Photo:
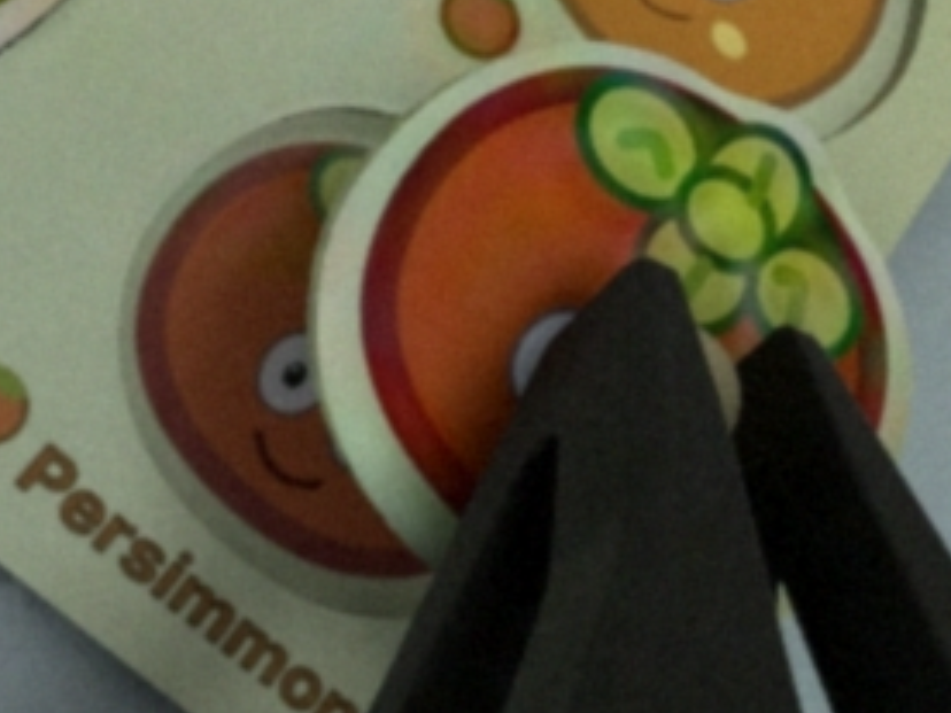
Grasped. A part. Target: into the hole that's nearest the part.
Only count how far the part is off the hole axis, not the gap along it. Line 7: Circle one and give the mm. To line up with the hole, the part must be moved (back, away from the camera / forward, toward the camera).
Forward, toward the camera, 8.5 mm

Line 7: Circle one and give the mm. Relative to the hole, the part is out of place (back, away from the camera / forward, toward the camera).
Back, away from the camera, 8.5 mm

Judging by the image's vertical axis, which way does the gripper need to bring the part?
Down

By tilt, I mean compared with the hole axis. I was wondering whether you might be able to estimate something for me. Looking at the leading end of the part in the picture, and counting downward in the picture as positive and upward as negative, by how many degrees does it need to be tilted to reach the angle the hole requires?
+7°

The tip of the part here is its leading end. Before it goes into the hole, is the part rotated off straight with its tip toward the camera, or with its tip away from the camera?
It's rotated with its tip away from the camera.

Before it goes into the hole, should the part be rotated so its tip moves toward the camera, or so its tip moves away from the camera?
It should be rotated so its tip moves toward the camera.
